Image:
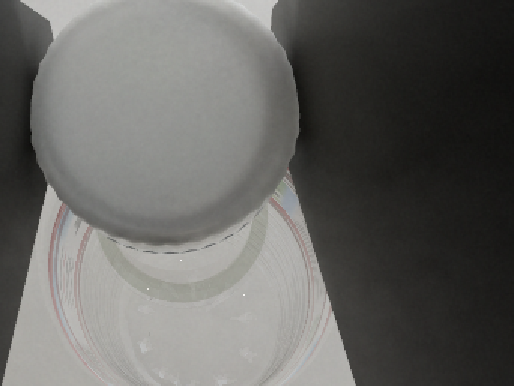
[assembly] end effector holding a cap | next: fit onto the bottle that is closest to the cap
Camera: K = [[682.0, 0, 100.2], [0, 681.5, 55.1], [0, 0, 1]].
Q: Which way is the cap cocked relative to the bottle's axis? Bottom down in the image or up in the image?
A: Up
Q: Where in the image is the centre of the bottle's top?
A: [179, 210]
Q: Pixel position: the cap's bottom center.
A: [166, 132]
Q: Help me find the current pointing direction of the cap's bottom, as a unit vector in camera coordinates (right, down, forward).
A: [0.13, 0.31, 0.94]
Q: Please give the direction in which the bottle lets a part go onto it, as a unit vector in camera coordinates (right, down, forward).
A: [0.14, 0.44, 0.89]
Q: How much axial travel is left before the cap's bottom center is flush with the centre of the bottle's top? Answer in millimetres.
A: Unclear from nearly end-on: about 31 to 44 mm. A side view would help.
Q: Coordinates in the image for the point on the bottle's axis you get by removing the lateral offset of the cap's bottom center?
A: [168, 133]
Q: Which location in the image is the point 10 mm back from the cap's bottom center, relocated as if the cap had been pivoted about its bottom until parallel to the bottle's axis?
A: [161, 101]
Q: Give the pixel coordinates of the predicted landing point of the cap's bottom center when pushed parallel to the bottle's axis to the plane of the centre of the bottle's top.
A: [177, 209]
